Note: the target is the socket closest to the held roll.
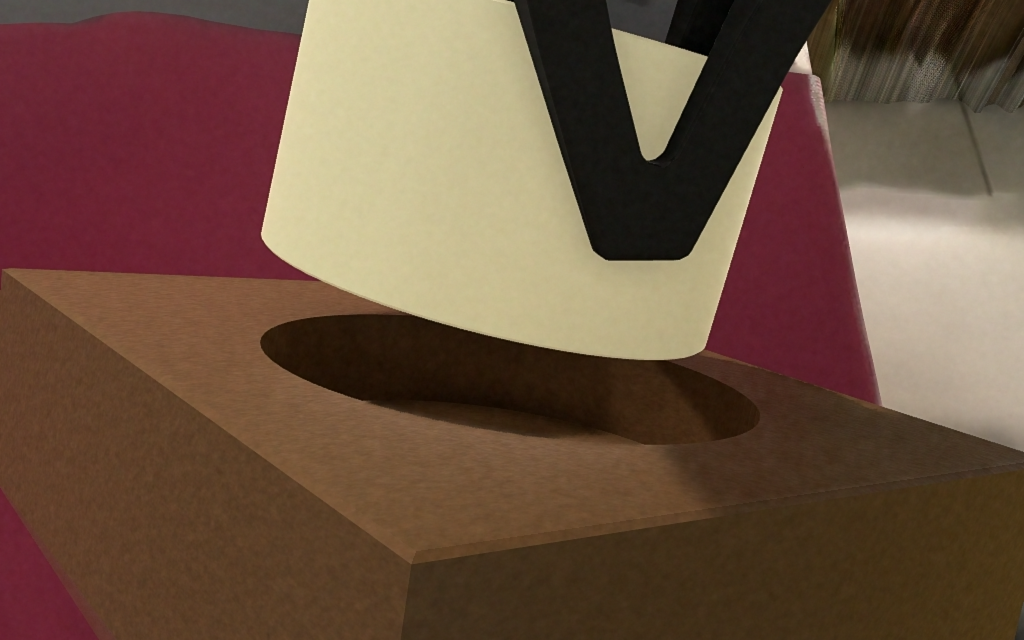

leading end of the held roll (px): x=486, y=283
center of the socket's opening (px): x=511, y=367
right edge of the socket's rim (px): x=754, y=404
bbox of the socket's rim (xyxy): [260, 314, 758, 444]
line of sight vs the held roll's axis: 79.6°
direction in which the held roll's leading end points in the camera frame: [-0.25, 0.95, 0.21]
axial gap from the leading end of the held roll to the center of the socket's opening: 1.3 cm
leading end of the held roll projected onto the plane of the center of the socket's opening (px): x=476, y=350
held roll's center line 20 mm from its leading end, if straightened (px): x=502, y=178
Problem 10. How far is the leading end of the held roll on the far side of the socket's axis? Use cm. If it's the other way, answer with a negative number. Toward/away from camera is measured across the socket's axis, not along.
1.1
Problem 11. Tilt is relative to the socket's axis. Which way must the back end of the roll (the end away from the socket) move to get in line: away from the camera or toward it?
Away from the camera
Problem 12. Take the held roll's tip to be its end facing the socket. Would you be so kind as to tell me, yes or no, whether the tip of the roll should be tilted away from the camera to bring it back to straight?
No
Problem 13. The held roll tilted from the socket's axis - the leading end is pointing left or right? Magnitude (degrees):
5.7° left
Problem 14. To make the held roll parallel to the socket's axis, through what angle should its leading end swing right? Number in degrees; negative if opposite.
5.7
